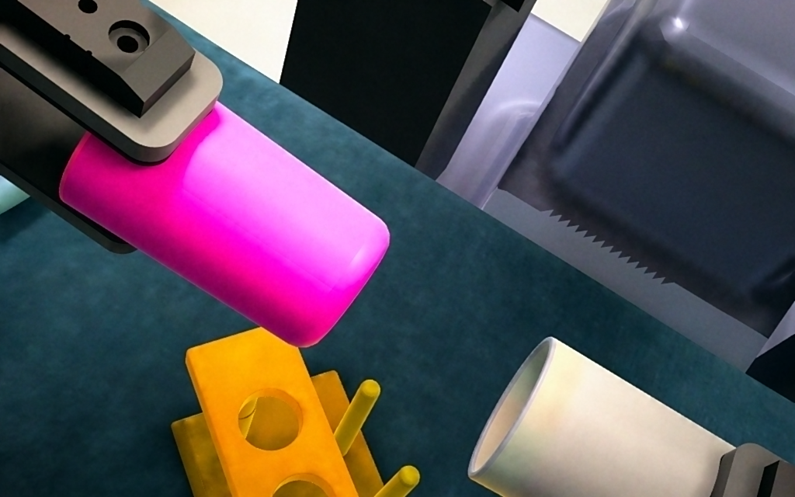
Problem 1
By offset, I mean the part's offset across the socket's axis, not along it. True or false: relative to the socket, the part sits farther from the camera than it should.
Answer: False
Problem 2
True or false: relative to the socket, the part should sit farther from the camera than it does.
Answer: True
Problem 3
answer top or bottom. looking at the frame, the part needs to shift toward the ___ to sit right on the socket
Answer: bottom
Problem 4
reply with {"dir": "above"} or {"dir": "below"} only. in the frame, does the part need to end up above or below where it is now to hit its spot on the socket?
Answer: {"dir": "below"}
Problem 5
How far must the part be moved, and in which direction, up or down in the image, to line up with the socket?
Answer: 2.9 mm down
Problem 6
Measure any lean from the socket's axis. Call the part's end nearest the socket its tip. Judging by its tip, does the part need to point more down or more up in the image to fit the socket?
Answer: up
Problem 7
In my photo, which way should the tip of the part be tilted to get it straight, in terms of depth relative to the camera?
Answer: Toward the camera
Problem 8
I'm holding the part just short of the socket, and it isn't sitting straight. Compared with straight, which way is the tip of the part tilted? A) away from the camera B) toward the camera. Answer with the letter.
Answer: A
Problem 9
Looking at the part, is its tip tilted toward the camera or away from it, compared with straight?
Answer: away
